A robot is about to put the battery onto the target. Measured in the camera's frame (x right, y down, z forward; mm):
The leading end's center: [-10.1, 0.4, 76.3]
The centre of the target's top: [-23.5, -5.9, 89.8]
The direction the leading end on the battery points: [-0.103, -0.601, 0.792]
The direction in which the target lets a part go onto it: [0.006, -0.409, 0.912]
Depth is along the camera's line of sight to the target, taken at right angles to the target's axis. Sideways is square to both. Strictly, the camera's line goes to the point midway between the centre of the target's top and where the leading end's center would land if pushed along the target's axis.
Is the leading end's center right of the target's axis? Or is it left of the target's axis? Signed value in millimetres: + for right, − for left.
11.9
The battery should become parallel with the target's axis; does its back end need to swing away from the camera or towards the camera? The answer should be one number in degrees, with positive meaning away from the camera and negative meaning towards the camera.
-8
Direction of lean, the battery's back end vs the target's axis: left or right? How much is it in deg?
12° right
